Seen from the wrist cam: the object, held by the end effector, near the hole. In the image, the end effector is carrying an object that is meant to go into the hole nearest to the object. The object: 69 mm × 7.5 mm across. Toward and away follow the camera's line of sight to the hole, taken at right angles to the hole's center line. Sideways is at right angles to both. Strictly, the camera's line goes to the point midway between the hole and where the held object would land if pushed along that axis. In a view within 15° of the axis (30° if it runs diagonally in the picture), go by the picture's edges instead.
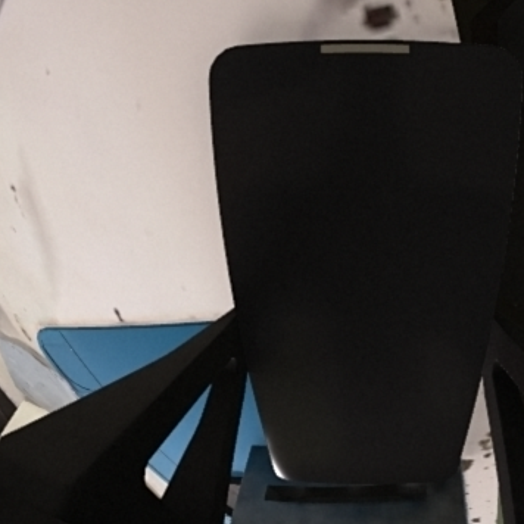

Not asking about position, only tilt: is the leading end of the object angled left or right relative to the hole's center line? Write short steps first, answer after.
Leading end at x=365, y=477
50 mm back along its center line: x=365, y=394
If it were straight, that would be at x=325, y=409
The difference has a component of 42.2 px right
At about 3.24 px/mm, that's 42.2 / 3.24 = 13.0 mm
Its back end leans asin(13.0 / 50) = 15° that way, so its leading end points left
=> left
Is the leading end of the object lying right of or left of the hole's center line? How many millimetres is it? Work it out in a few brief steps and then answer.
Leading end at x=365, y=477, hole at x=341, y=494
Gap along the axis ≈ 10.3 mm
Pushed straight in, it lands at x=372, y=486
Its miss has a component of 29.5 px right
Scale that way ≈ 2.38 px/mm
Offset = 29.5 / 2.38 = 12.4 mm
=> 12.4 mm right
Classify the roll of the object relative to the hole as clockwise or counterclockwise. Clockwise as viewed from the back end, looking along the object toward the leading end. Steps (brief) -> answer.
Across its leading end, its midline runs from x=285, y=473 to x=446, y=474
Matched to the hole, that would run from x=286, y=469 to x=447, y=478
So it's rolled about 4° counterclockwise
=> counterclockwise
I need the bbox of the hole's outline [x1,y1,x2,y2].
[263, 481, 426, 500]
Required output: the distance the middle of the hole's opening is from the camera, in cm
17.5 cm
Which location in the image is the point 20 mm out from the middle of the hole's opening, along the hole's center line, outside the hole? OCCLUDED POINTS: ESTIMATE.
x=325, y=475
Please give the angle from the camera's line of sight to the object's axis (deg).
32
